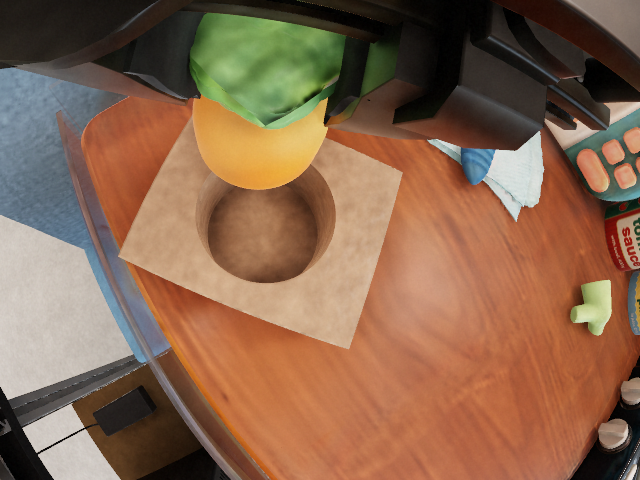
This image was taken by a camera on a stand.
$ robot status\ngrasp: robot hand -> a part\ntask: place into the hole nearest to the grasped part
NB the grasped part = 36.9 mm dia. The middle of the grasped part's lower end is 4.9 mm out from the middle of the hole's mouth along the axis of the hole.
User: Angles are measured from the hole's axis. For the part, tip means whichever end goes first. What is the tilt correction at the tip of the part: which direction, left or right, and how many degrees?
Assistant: Right, 2°
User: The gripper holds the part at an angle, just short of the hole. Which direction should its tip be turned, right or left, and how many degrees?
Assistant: Right, 2 degrees
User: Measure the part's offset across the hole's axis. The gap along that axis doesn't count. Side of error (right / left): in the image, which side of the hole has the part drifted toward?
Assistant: Left
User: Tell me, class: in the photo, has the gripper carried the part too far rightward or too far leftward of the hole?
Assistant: It has carried it too far leftward.
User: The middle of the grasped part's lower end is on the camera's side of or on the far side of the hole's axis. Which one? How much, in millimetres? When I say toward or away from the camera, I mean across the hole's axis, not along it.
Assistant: far side, 23.0 mm
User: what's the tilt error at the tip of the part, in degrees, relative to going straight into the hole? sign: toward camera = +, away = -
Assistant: -5°
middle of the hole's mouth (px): (266, 211)
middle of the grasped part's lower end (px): (258, 132)
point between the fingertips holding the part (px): (268, 69)
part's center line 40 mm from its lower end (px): (273, 43)
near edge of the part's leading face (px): (251, 190)
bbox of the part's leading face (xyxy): [197, 84, 317, 190]
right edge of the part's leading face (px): (317, 140)
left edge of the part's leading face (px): (198, 127)
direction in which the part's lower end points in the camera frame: [-0.24, 0.12, 0.96]
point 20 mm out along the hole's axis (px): (270, 185)
